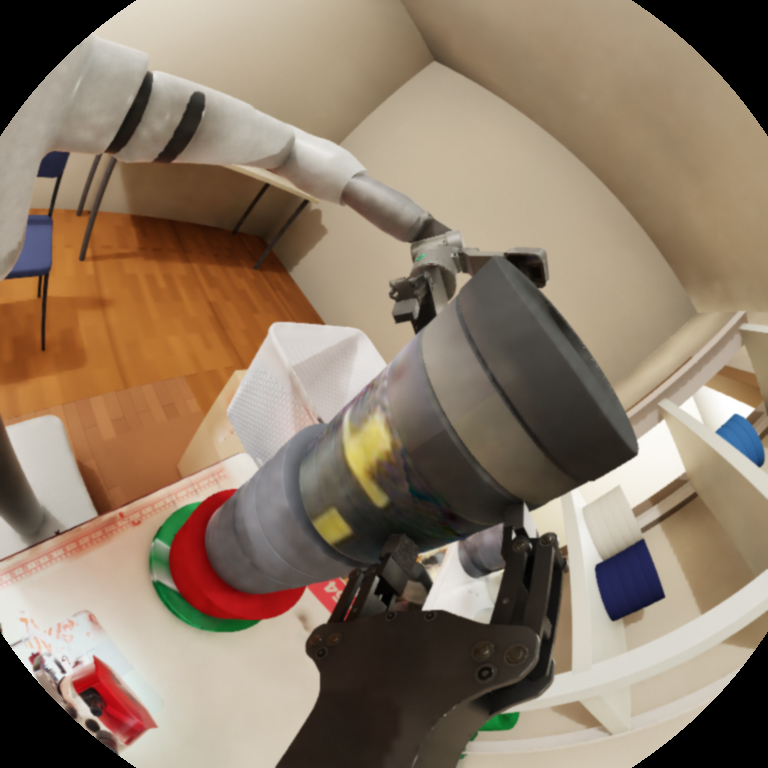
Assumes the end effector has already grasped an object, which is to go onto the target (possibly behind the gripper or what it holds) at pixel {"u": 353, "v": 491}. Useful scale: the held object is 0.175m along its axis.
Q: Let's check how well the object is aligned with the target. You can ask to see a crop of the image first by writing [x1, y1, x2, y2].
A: [180, 260, 620, 700]
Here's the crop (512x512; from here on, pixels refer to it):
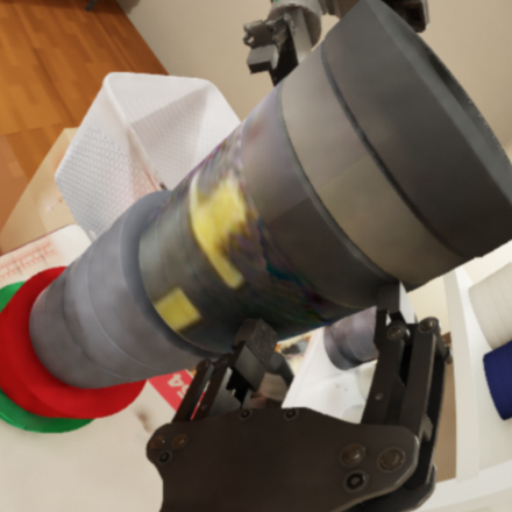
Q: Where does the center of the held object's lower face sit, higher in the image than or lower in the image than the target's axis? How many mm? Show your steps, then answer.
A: Leading end at (219, 268), target at (201, 268)
Gap along the axis ≈ 15.5 mm
Pushed straight on, it lands at (204, 276)
Its miss has a component of 8.2 px toward the bottom of the picture
Scale that way ≈ 1.46 px/mm
Offset = 8.2 / 1.46 = 5.6 mm
Final answer: 5.6 mm lower
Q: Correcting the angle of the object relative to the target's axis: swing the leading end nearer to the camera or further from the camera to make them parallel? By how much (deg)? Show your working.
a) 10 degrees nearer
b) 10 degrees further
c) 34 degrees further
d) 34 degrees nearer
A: Leading end at (219, 268)
50 mm back along its center line: (268, 238)
If it were straight, that would be at (276, 234)
The difference has a component of 8.0 px nearer to the camera
At about 0.88 px/mm, that's 8.0 / 0.88 = 9.1 mm
Its back end leans asin(9.1 / 50) = 10° that way, so its leading end points further from the camera
Final answer: a
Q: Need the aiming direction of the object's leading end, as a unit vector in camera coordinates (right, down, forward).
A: [-0.58, 0.56, 0.59]
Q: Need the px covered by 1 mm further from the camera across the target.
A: 1.0
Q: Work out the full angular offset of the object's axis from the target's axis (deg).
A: 10
